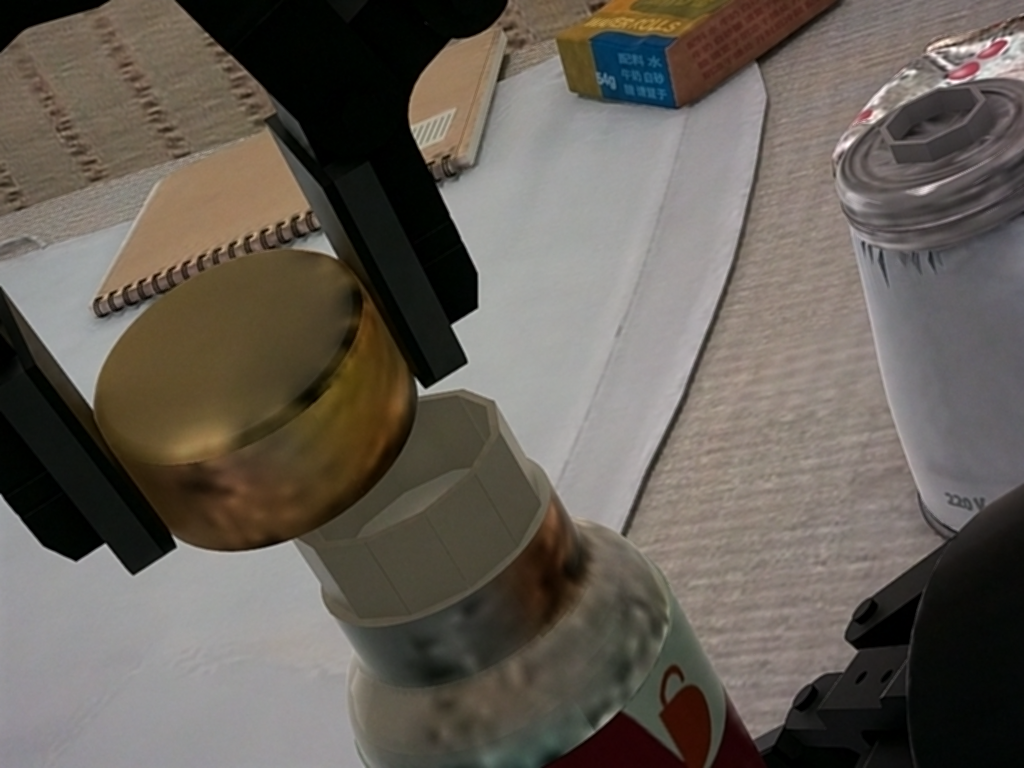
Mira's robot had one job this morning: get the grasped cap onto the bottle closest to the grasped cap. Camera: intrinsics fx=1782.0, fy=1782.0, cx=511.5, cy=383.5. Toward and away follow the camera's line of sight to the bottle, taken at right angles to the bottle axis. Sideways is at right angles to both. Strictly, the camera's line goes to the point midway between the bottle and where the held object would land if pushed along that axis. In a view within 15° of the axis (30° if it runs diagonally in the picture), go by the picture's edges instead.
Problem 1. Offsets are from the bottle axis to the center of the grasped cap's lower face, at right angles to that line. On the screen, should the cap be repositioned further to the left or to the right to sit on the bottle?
It should be repositioned further to the right.
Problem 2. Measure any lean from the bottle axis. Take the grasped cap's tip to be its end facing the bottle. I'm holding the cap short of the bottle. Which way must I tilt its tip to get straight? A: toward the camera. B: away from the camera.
A
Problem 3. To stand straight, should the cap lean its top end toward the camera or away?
away
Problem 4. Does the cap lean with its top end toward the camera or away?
toward
